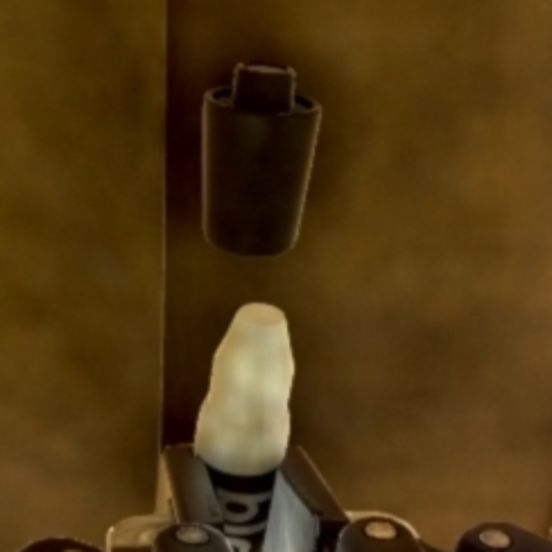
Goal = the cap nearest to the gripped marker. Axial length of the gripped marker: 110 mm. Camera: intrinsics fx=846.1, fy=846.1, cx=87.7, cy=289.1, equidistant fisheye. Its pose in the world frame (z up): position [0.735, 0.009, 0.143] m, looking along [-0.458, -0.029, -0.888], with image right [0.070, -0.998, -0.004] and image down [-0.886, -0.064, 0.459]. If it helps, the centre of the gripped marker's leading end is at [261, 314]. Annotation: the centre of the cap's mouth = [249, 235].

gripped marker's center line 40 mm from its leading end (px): [231, 492]
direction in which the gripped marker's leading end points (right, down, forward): [0.04, -0.89, -0.46]
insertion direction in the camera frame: [0.02, -0.89, -0.46]
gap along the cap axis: 1.50 cm
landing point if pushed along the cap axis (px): [271, 234]

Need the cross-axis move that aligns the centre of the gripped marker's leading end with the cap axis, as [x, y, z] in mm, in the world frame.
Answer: [-0.2, 3.9, 0.7]

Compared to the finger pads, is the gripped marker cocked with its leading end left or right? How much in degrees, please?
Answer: 0 degrees

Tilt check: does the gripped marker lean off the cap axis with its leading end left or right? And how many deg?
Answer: right, 1 degree

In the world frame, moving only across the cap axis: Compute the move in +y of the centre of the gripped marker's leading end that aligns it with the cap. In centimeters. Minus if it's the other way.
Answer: 0.39

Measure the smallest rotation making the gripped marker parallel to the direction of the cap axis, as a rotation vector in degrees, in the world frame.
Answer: [0, 0, 1]

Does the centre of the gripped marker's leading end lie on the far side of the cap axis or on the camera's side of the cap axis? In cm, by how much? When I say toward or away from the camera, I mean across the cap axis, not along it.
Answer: far side, 0.16 cm

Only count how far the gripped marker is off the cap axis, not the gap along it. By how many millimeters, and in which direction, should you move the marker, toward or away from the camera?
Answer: 1.6 mm toward the camera

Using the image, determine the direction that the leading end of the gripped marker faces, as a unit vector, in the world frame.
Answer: [1.00, 0.03, 0.00]
